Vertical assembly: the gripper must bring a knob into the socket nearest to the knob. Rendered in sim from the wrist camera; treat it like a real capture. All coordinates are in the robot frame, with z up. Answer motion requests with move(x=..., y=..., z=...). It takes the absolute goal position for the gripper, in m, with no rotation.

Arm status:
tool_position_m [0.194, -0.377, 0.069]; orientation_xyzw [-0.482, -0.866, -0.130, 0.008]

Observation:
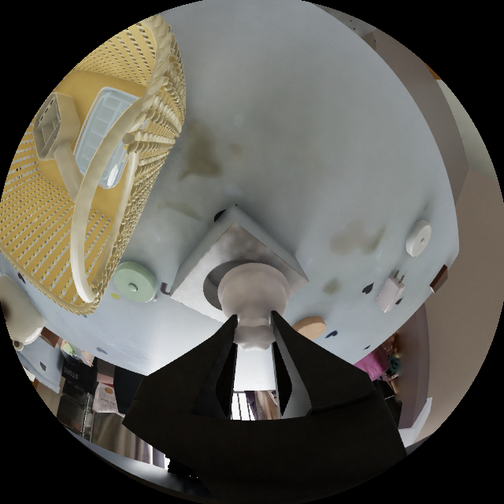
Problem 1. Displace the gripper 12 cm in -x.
move(x=0.074, y=-0.377, z=0.069)

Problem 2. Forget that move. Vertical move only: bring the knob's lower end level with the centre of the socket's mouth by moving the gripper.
move(x=0.194, y=-0.377, z=0.063)
